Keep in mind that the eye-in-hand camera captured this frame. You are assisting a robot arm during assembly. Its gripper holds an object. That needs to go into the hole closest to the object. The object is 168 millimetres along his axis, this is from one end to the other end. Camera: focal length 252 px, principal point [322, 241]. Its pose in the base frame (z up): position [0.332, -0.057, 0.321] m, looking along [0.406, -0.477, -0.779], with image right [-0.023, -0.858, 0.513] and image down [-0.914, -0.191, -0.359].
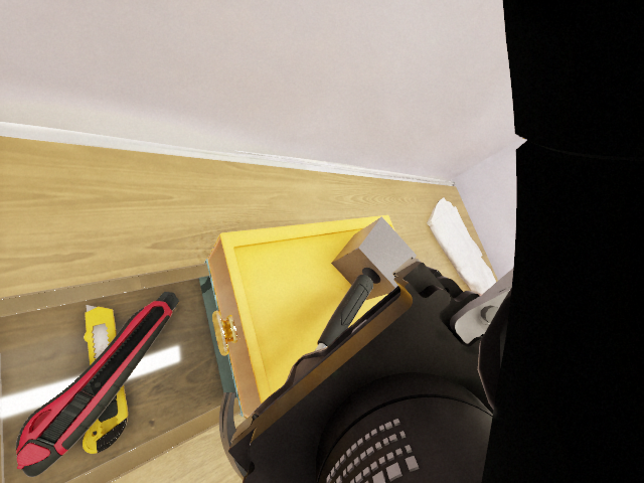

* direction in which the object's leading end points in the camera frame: [0.52, -0.50, 0.70]
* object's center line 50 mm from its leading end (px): [342, 316]

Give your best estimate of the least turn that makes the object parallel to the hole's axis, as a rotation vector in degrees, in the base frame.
[-4, -4, 3]
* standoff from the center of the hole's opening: 9 mm
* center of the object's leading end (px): [366, 280]

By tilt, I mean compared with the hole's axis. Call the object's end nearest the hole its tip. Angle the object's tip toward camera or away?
toward

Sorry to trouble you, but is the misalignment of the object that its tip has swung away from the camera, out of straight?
Yes
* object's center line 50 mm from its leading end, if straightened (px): [341, 319]

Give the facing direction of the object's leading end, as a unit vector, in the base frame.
[0.73, -0.68, -0.10]

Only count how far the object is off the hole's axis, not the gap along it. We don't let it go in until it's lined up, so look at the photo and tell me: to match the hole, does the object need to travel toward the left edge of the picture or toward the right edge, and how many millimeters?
Toward the right edge, 2 mm
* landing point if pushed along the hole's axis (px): [369, 274]
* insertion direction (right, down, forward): [0.53, -0.58, 0.62]

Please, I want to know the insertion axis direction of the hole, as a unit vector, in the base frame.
[0.77, -0.64, 0.00]
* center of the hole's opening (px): [371, 275]
